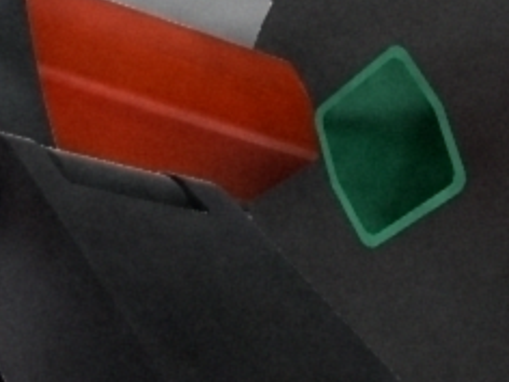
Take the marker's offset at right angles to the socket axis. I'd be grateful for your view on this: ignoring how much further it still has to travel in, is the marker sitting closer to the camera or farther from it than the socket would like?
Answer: farther
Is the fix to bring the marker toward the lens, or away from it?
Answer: Toward the lens, 5.6 mm.
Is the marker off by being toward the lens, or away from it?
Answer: Away from the lens, 5.6 mm.
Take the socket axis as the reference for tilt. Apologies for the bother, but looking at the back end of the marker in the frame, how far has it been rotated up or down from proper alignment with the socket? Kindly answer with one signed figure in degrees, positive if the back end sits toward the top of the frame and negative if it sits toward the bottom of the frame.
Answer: +8.4°
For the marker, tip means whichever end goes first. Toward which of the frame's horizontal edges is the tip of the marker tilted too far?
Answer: Toward the bottom edge
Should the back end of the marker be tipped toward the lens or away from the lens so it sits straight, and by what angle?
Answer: Away from the lens, 5.7°
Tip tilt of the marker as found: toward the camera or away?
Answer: As found, the tip is tilted 5.7° away from the camera.
